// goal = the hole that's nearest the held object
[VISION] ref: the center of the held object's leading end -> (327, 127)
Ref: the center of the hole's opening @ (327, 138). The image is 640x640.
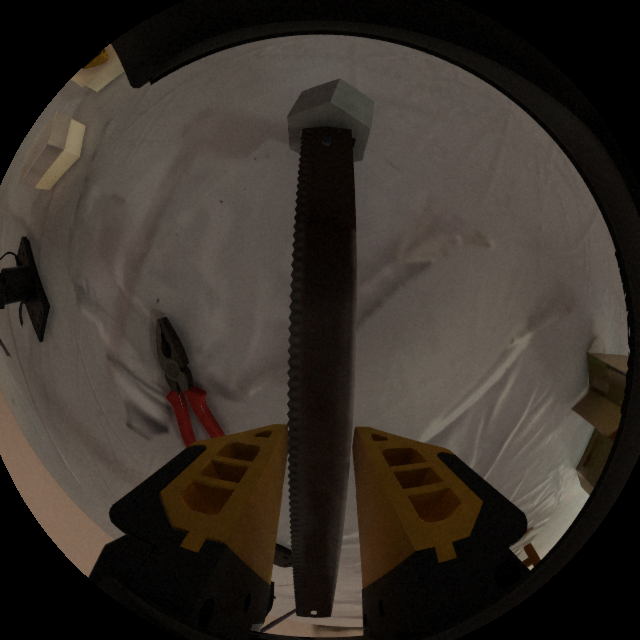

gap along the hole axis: 1.6 mm
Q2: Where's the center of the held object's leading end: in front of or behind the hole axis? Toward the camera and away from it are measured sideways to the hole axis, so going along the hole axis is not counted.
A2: in front
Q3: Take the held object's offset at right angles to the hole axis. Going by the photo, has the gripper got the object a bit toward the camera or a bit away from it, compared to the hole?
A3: A bit toward the camera, 9.2 mm.
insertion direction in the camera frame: [0.19, -0.97, 0.16]
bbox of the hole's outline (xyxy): [299, 130, 355, 147]
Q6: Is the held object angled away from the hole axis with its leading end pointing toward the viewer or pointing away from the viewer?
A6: toward
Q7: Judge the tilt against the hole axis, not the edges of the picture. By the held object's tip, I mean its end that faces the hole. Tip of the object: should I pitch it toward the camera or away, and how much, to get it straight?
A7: Away, 3°
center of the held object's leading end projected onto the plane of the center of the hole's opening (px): (327, 125)
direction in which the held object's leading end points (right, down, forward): [0.03, -1.00, 0.07]
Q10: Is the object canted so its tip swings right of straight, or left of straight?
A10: Left
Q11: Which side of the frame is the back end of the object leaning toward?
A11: Right
